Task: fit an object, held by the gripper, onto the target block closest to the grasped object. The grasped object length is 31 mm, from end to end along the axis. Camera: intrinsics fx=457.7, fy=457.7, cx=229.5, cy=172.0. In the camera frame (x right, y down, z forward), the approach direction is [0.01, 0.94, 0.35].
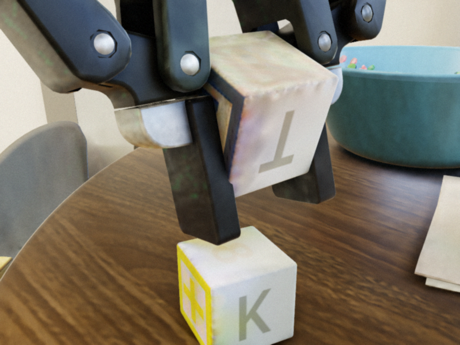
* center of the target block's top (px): [234, 251]
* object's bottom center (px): [239, 156]
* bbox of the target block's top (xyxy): [175, 223, 298, 287]
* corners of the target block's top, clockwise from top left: [175, 241], [253, 223], [298, 262], [210, 287]
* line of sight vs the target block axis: 59.7°
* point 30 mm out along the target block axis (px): [234, 163]
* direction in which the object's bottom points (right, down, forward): [-0.16, 0.77, 0.61]
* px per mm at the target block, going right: 3.1
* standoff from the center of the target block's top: 34 mm
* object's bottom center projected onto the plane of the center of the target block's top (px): [239, 257]

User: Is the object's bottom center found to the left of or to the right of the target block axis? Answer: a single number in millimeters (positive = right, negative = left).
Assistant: 1

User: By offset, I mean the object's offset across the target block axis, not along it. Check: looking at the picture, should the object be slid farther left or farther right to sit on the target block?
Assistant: Farther left

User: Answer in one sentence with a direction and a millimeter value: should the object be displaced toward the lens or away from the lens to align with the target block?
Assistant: It should be displaced 4 mm away from the lens.

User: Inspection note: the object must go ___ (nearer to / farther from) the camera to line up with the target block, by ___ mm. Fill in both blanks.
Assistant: Farther from, 4 mm

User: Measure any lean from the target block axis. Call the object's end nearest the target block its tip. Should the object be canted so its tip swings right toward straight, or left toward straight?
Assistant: Right

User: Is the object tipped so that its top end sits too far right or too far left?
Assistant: right

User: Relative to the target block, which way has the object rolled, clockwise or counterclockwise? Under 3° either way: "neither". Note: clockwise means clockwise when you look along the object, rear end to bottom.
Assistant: counterclockwise

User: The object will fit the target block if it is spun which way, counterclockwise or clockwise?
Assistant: clockwise

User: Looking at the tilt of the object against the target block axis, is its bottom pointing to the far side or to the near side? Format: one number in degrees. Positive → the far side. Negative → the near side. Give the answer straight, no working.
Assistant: 18.0
